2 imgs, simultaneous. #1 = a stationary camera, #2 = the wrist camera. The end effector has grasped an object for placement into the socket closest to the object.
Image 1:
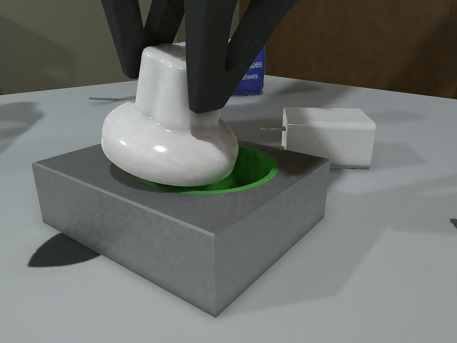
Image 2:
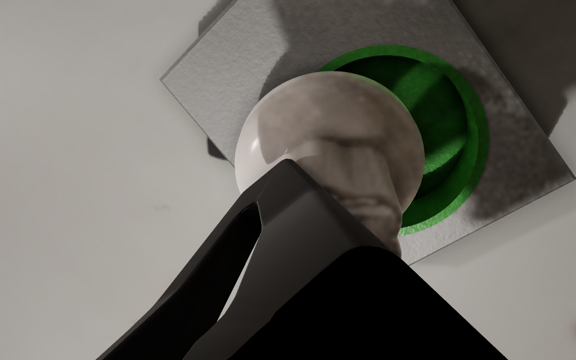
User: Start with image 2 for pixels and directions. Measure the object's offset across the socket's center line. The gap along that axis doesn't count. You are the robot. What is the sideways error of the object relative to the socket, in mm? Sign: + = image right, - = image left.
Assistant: -13.5 mm
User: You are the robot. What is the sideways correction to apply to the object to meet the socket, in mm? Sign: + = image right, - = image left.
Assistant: +13.5 mm
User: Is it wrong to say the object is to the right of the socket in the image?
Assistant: Yes
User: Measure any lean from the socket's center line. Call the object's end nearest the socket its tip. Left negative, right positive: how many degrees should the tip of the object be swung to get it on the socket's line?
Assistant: 14°
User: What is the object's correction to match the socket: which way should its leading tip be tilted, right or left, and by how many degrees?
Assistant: Right, 14 degrees
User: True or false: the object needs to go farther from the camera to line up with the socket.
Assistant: False
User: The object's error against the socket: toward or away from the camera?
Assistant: Away
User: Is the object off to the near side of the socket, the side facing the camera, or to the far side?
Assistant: far
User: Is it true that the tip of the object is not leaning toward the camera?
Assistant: No
